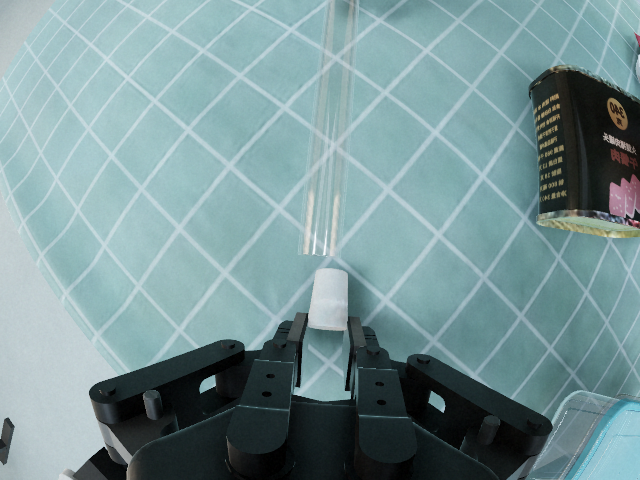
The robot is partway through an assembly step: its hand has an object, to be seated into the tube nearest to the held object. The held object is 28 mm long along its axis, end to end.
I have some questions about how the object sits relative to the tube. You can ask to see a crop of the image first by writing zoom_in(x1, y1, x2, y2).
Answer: zoom_in(270, 230, 380, 340)
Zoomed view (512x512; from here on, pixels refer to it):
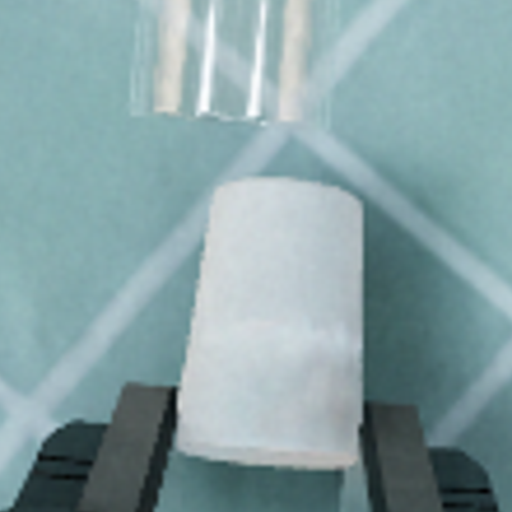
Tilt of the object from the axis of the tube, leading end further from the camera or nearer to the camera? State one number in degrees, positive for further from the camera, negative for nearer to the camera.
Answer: 19
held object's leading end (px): [287, 197]
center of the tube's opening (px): [228, 121]
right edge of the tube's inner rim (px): [319, 130]
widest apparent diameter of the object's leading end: 149 px
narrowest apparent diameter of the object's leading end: 39 px
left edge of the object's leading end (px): [213, 190]
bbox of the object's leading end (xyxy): [213, 175, 361, 216]
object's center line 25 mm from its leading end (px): [268, 429]
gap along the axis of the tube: 7.7 mm
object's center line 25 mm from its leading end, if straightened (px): [265, 424]
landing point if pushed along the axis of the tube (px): [294, 125]
